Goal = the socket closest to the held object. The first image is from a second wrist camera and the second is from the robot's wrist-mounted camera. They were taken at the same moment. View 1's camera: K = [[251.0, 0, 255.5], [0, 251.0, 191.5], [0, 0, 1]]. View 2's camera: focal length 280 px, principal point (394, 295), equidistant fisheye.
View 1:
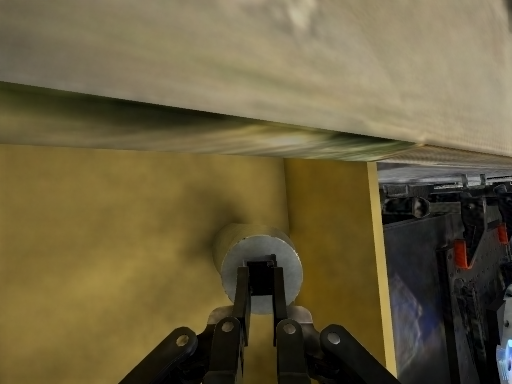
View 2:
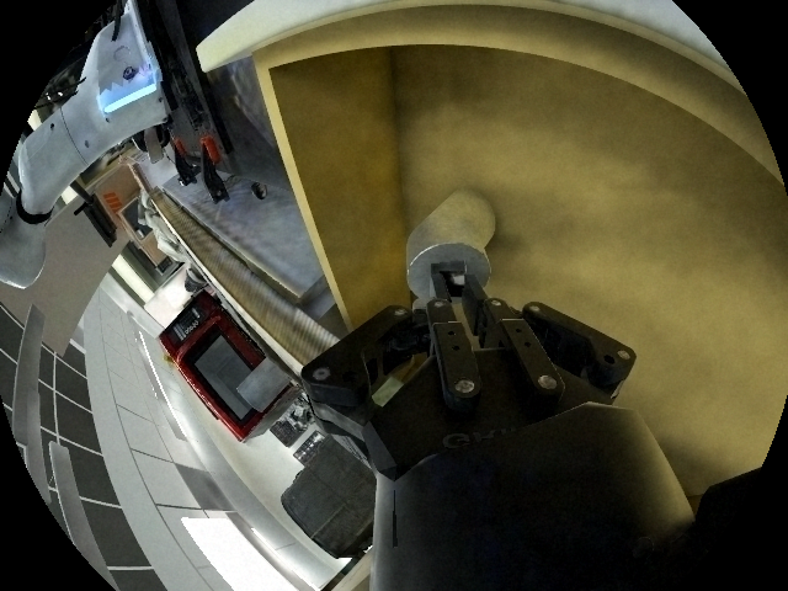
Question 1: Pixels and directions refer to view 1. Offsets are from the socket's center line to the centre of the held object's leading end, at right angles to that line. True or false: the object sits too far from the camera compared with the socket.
False
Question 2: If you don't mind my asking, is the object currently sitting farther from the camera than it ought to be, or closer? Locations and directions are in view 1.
closer
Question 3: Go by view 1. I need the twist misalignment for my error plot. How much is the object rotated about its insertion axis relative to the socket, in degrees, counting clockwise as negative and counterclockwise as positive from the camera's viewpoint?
-9°
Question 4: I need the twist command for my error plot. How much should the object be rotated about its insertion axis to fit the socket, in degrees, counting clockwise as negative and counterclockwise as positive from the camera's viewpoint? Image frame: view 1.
9°
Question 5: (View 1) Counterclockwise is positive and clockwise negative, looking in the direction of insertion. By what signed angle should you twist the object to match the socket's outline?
+9°
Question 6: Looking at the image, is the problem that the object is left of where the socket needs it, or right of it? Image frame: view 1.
It's left of it.
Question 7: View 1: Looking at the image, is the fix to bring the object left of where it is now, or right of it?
The fix is to bring it right.
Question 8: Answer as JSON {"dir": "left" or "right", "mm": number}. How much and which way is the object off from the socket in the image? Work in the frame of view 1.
{"dir": "left", "mm": 1.1}
